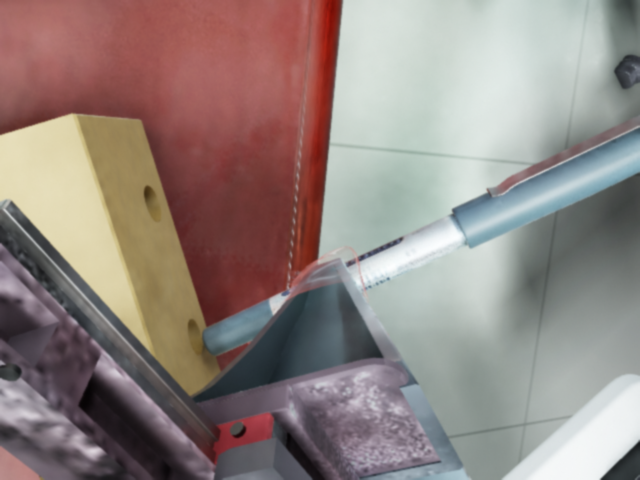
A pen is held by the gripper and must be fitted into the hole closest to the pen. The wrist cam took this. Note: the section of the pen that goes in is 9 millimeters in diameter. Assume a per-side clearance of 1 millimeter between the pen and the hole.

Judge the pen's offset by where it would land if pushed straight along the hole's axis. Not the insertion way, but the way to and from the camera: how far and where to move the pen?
3.0 mm farther from the camera
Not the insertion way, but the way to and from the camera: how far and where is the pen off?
3.0 mm too close to the camera
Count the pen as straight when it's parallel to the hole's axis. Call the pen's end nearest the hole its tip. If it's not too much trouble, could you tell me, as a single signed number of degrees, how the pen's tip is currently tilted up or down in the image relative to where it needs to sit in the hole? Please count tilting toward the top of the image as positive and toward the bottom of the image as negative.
-9°
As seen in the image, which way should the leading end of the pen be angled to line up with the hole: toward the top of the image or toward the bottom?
top
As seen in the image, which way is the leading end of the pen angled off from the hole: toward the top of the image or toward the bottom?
bottom
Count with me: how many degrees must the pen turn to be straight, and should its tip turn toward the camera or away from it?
5 degrees, toward the camera.
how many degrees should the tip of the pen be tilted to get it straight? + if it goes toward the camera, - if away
+5°
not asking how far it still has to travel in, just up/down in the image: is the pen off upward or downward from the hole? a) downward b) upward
a
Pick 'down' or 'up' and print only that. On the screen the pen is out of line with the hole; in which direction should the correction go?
up
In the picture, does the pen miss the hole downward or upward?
It misses downward in the picture.
